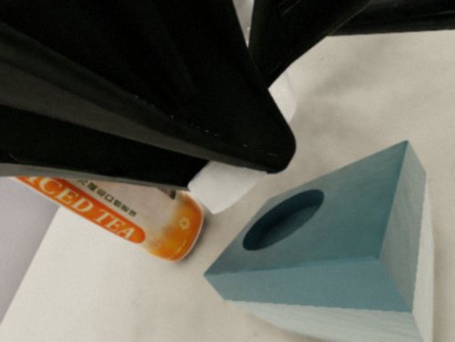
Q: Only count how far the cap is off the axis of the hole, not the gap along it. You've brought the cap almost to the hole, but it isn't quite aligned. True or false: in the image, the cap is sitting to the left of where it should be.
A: True

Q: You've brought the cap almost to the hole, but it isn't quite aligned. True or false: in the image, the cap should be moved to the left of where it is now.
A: False

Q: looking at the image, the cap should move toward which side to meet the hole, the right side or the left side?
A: the right side

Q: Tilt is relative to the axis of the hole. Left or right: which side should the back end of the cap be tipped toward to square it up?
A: Right

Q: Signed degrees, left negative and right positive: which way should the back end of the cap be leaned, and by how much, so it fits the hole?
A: +6°

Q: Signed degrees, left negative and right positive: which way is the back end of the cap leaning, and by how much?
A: -6°

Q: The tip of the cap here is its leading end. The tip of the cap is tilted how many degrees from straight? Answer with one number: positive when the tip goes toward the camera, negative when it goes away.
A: -5°

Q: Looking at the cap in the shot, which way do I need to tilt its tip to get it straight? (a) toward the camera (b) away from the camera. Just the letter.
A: a

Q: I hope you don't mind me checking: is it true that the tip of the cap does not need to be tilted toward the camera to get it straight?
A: No

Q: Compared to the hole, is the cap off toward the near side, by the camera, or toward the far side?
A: Toward the near side, 2 mm.
